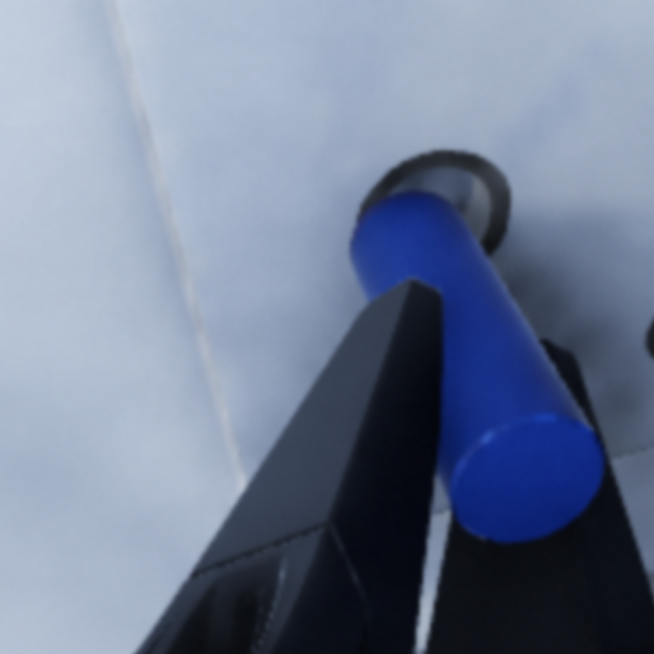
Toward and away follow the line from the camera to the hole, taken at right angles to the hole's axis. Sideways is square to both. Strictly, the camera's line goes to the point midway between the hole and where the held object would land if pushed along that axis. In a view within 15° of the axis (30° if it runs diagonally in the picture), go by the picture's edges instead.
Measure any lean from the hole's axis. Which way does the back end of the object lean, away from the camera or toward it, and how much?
Toward the camera, 5 degrees.

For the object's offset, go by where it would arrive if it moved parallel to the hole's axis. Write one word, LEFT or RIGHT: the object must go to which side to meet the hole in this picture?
RIGHT

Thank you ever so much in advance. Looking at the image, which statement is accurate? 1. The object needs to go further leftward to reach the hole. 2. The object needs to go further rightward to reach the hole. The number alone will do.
2
